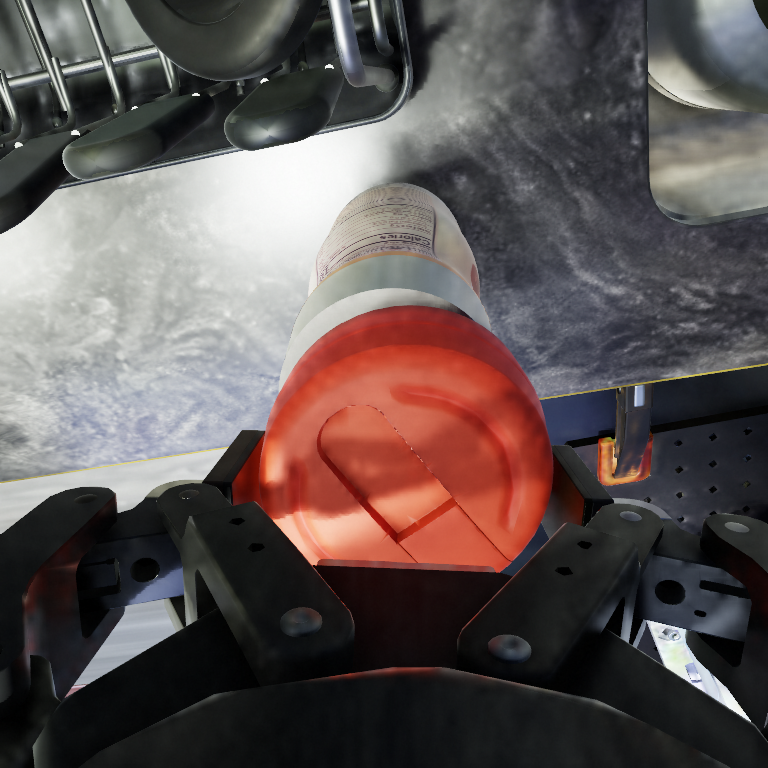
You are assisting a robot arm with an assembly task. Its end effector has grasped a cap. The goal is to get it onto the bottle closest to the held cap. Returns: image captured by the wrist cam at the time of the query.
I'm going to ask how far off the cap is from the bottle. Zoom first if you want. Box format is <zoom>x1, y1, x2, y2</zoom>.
<zoom>80, 160, 550, 630</zoom>
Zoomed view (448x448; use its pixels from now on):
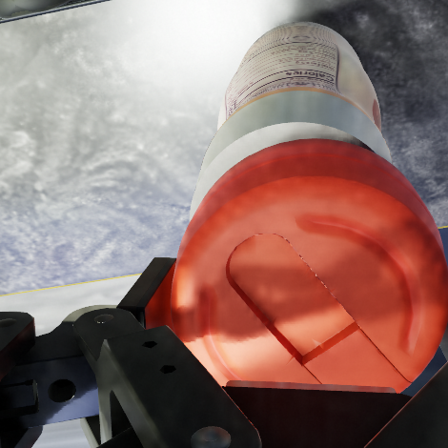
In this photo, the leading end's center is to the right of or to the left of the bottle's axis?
Right
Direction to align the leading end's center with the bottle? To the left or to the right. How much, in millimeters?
4 mm left
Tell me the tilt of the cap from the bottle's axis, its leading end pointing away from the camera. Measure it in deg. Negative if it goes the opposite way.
4
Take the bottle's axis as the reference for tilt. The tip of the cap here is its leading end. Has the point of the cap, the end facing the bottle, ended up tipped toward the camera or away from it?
Away from it
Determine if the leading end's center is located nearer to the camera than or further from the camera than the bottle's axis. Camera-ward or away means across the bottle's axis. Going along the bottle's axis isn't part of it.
Further
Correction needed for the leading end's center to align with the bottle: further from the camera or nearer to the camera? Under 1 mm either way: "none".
Nearer
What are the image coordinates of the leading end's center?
(308, 258)
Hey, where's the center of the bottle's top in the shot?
(296, 227)
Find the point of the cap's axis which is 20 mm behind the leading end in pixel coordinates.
(308, 293)
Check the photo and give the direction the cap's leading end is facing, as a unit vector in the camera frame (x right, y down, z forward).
[0.03, -0.39, 0.92]
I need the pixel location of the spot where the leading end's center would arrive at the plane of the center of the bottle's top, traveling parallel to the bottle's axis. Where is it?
(308, 244)
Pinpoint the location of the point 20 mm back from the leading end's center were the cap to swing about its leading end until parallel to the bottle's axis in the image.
(307, 297)
